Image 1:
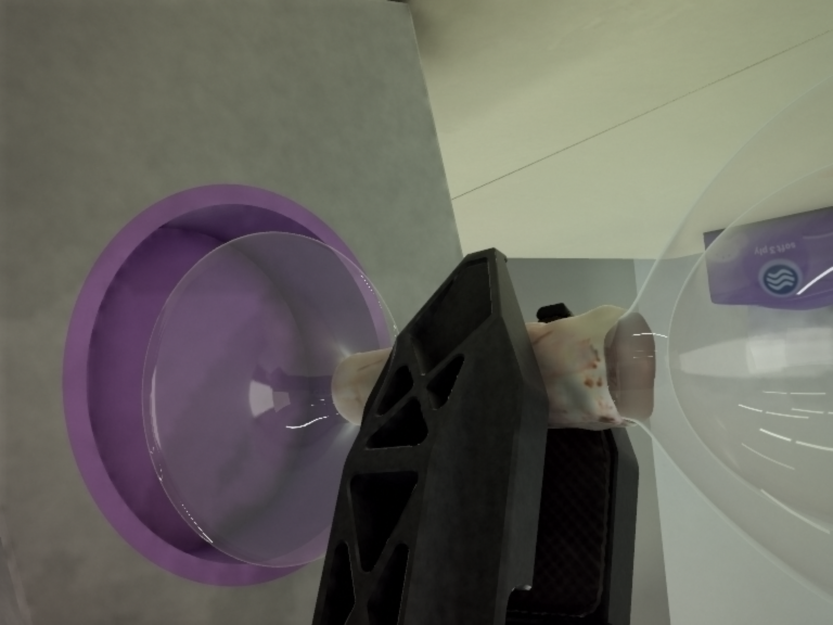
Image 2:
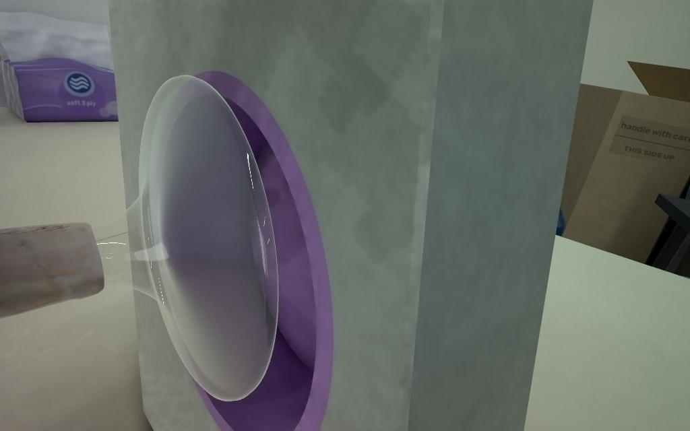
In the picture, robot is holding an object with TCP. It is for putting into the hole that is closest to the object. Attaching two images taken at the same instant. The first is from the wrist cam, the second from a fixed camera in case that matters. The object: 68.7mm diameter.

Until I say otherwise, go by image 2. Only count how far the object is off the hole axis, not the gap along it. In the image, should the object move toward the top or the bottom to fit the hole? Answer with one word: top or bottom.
bottom
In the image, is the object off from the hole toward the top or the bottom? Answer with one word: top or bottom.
top
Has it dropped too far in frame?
No
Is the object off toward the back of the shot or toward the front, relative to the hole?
Toward the back
